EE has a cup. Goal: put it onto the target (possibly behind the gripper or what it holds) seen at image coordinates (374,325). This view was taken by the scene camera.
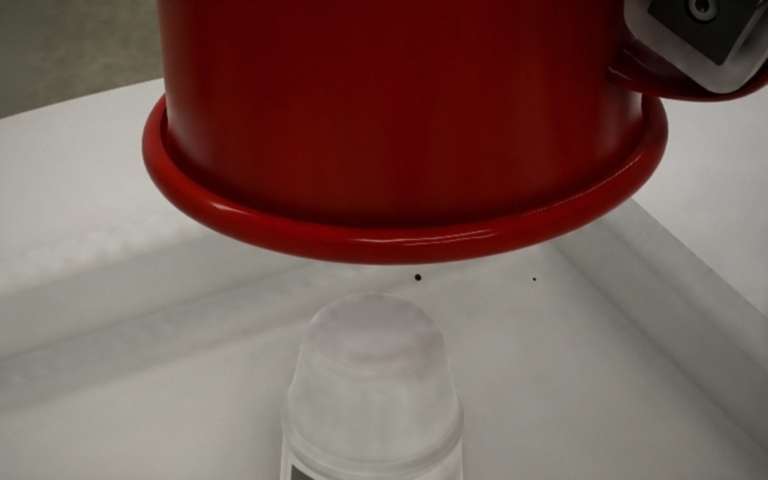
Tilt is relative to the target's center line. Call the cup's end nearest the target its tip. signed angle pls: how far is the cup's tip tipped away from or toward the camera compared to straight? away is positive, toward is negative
-6°

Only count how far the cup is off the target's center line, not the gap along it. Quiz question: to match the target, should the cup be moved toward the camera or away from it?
Away from it

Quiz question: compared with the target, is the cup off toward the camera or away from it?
Toward it

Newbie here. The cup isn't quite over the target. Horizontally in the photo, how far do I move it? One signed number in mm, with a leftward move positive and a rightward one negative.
+4.3 mm

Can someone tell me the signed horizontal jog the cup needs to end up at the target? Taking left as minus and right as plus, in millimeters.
-4.3 mm

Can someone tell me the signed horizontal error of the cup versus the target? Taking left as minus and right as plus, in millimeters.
+4.3 mm

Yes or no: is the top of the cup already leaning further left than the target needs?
yes
